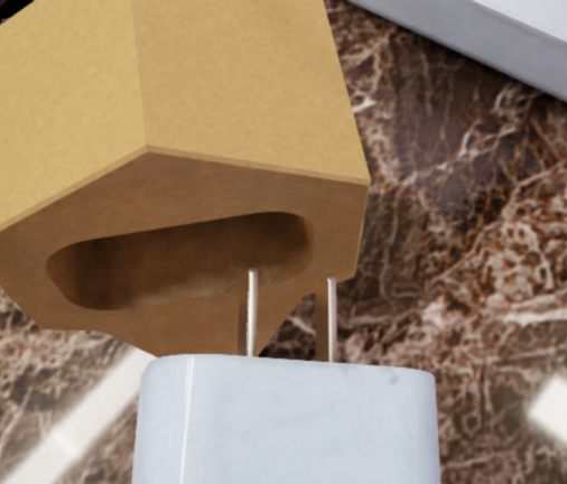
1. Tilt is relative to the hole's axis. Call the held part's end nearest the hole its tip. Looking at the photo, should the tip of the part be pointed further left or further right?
It should be pointed further left.
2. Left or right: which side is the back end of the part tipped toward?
Left
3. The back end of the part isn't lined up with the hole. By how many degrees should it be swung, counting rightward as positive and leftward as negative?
+11°
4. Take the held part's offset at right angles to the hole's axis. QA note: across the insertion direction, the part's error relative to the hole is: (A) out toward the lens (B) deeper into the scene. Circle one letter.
A
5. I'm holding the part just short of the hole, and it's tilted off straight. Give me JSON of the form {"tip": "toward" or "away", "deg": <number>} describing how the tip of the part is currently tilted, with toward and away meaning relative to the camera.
{"tip": "toward", "deg": 7}
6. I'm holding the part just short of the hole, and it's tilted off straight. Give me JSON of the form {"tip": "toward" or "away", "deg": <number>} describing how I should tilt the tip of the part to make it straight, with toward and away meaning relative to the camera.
{"tip": "away", "deg": 7}
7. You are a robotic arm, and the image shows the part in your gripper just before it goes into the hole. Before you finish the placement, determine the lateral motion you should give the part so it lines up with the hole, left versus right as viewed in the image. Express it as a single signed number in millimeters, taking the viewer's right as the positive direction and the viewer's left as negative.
-16 mm
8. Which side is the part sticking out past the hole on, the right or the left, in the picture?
right
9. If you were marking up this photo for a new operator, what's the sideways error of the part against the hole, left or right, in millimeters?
Right, 16 mm
